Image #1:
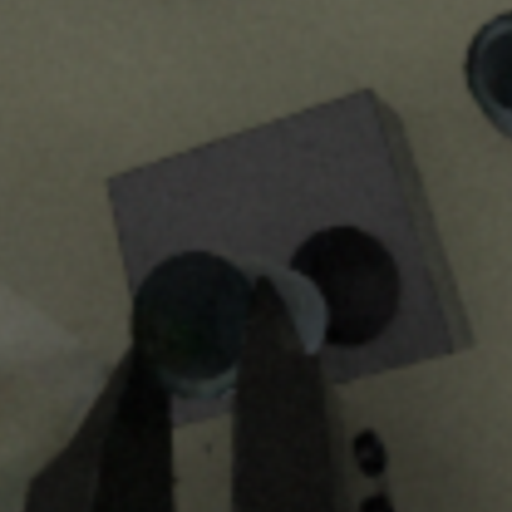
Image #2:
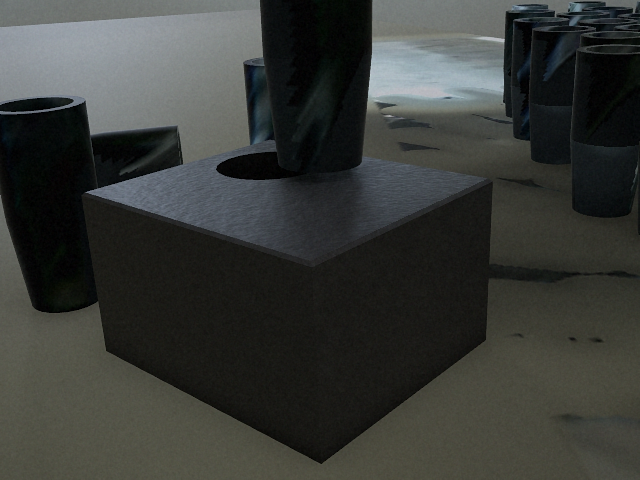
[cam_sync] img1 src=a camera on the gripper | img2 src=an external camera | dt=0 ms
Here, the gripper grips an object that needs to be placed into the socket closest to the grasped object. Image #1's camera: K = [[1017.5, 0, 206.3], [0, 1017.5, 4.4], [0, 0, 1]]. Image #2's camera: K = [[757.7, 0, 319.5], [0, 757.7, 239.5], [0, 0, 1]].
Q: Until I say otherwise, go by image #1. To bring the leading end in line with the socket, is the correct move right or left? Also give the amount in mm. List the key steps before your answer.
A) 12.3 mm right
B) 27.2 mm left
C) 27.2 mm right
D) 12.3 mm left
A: Leading end at [284, 316], socket at [342, 285]
Gap along the axis ≈ 2.0 mm
Pushed straight in, it lands at [286, 316]
Its miss has a component of 56.2 px left
Scale that way ≈ 4.57 px/mm
Offset = 56.2 / 4.57 = 12.3 mm
=> A
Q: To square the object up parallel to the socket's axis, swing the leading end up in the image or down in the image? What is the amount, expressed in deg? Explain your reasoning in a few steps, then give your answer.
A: Leading end at [284, 316]
50 mm back along its center line: [199, 324]
If it were straight, that would be at [199, 318]
The difference has a component of 5.7 px down in the image
At about 6.24 px/mm, that's 5.7 / 6.24 = 0.9 mm
Its back end leans asin(0.9 / 50) = 1° that way, so its leading end points up in the image
=> 1 degree down
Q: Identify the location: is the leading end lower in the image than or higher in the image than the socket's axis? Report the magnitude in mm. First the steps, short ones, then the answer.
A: Leading end at [284, 316], socket at [342, 285]
Gap along the axis ≈ 2.0 mm
Pushed straight in, it lands at [286, 316]
Its miss has a component of 30.4 px down in the image
Scale that way ≈ 4.9 px/mm
Offset = 30.4 / 4.9 = 6.2 mm
=> 6.2 mm lower
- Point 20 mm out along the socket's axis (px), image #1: [318, 283]
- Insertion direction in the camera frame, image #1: [0.35, 0.27, 0.90]
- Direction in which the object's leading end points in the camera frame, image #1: [0.35, 0.25, 0.90]
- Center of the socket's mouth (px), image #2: [269, 164]
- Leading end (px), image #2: [320, 162]
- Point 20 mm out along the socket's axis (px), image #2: [263, 78]
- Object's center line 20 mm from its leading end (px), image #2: [317, 71]
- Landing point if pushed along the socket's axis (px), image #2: [320, 170]
